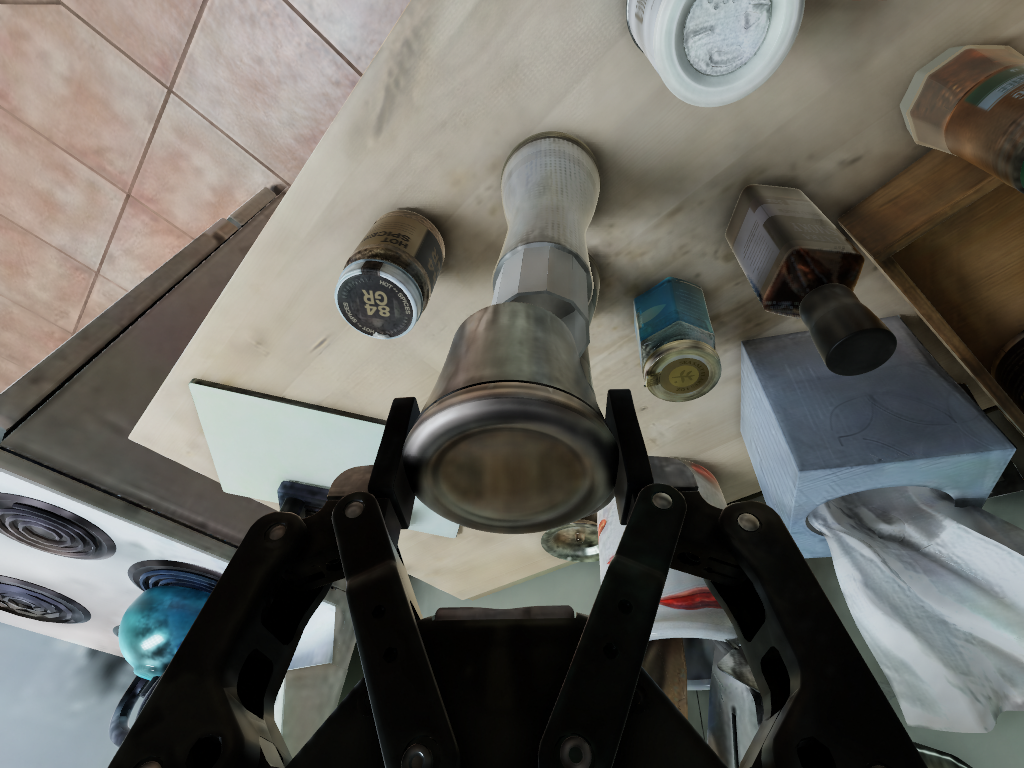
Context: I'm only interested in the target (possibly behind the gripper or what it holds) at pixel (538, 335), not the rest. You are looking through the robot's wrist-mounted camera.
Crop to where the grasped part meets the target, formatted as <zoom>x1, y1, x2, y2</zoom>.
<zoom>360, 190, 720, 550</zoom>
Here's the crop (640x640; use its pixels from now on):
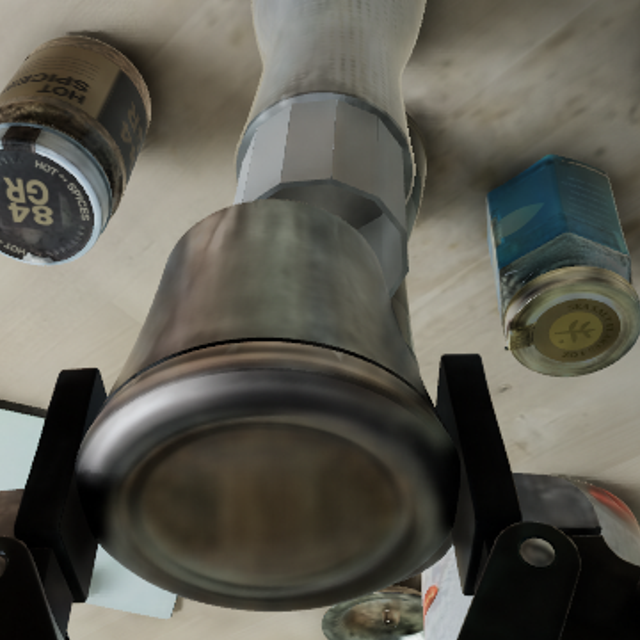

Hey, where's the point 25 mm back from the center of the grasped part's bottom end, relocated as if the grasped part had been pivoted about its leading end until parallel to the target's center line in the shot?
[262, 371]

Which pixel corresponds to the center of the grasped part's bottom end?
[273, 292]

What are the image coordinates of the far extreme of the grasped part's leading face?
[266, 373]

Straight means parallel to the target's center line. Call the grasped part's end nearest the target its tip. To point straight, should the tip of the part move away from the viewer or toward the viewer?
toward

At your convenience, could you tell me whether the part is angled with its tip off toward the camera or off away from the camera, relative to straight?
Away

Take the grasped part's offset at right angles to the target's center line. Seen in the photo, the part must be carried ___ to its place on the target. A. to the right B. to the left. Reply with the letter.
A

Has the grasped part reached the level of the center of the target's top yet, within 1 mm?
no

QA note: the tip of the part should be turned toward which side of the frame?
Right

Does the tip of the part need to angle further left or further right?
Further right

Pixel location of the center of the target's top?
[316, 258]

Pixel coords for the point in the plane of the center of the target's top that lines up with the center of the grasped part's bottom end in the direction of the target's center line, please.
[278, 254]

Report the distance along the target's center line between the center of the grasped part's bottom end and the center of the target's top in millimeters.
14.1 mm

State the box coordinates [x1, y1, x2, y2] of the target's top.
[225, 178, 409, 327]

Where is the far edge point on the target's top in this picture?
[308, 327]

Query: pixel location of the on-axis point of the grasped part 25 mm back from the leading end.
[271, 369]

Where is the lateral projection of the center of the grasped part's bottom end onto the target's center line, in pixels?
[313, 296]
